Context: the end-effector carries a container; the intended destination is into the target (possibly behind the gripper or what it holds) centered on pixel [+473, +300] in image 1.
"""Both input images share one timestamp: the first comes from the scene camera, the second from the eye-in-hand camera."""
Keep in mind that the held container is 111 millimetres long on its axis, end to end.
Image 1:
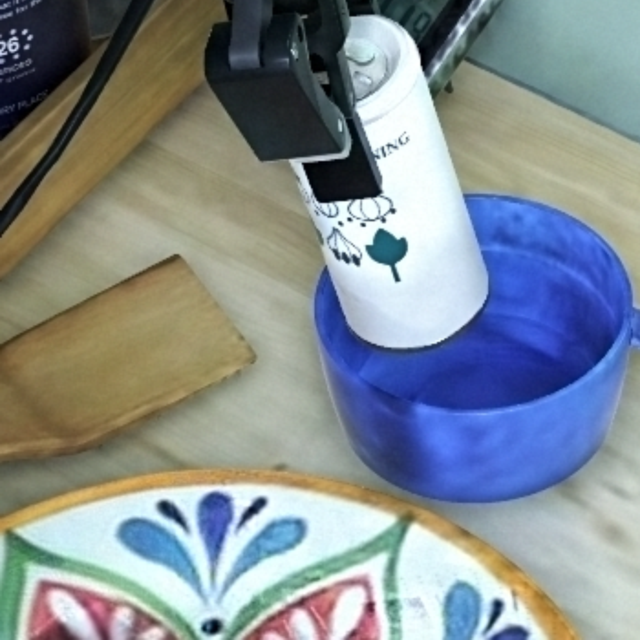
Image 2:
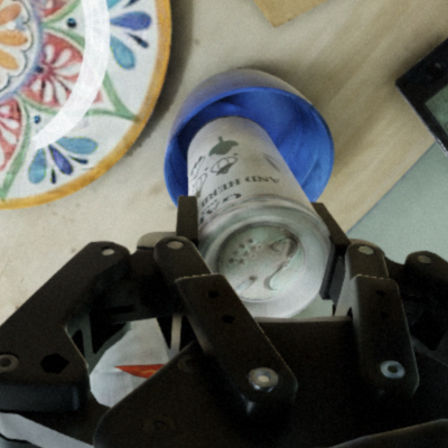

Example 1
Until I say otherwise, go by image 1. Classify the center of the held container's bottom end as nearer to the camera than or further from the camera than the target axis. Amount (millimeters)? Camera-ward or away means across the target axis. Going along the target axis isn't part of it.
14.5 mm nearer
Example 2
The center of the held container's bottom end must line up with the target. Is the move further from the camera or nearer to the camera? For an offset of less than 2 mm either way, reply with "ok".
Further
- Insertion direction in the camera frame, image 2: [-0.06, -0.53, 0.84]
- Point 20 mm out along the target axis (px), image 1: (472, 257)
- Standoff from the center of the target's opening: 15.9 mm
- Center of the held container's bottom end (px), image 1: (417, 299)
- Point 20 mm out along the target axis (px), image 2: (257, 187)
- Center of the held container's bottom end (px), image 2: (231, 158)
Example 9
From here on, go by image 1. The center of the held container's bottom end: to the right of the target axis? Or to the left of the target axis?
Left
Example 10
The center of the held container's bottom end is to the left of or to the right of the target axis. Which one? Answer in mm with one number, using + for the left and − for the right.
+18.8
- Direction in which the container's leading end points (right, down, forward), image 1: [0.20, 0.69, 0.70]
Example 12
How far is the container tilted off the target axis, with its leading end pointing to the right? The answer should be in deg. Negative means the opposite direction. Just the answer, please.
+10.9
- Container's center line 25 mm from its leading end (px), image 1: (401, 248)
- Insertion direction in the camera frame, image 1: [0.01, 0.73, 0.68]
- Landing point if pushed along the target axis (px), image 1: (419, 333)
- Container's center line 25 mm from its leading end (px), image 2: (236, 175)
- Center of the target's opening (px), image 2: (251, 169)
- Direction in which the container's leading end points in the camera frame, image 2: [-0.01, -0.37, 0.93]
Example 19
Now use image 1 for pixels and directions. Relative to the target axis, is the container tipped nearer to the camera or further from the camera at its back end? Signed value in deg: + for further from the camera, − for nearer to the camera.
-2.2
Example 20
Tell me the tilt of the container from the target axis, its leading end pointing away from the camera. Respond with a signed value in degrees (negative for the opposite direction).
+2.2
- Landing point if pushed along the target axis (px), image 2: (227, 144)
